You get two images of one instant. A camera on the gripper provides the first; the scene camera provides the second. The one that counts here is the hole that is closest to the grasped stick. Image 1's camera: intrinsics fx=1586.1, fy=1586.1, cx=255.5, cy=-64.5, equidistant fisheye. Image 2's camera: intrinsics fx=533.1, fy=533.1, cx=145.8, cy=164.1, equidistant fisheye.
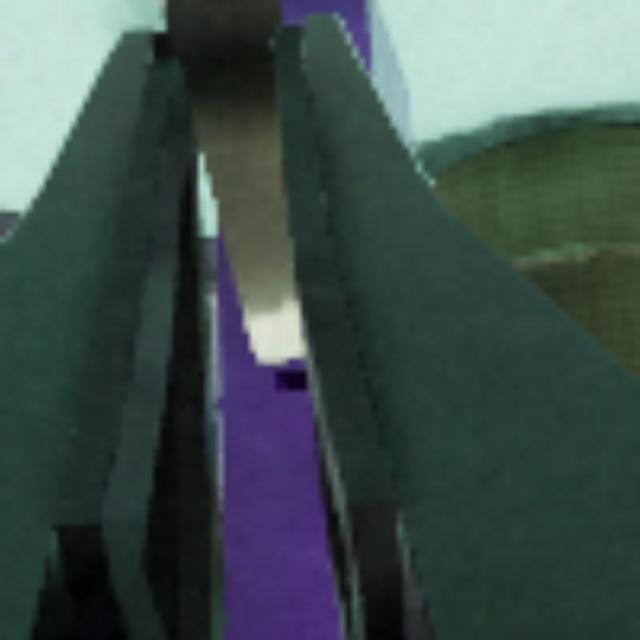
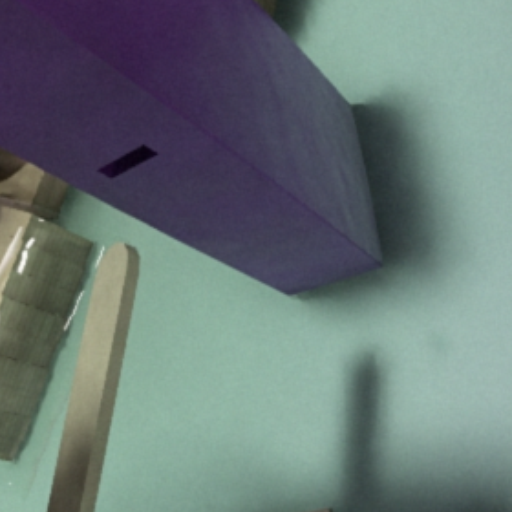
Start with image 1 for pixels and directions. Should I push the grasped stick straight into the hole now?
Not yet. Swing the grasped stick's rear end 9.2° left, pivoting on its leading end. Turn it 12.6° clockwise, as seen from its rear end. Then guide it straight in.
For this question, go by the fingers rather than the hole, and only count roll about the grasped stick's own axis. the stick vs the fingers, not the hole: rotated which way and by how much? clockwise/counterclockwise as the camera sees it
counterclockwise, 10.0°
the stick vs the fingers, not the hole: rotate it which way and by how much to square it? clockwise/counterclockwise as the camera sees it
clockwise, 10.0°
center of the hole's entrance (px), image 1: x=310, y=378
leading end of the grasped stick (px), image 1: x=289, y=351
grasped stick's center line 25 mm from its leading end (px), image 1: x=278, y=299
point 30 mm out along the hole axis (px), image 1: x=265, y=320
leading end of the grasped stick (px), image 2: x=122, y=244
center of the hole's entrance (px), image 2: x=126, y=162
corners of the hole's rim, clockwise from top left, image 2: x=96, y=170, x=143, y=144, x=158, y=154, x=111, y=178
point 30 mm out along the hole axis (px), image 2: x=113, y=348
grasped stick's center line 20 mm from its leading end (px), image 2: x=95, y=380
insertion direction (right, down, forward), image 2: [0.04, -0.83, 0.56]
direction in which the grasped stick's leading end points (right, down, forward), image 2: [0.17, -0.87, 0.47]
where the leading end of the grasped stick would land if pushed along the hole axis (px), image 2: x=128, y=162
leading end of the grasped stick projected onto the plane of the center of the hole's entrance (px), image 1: x=309, y=377
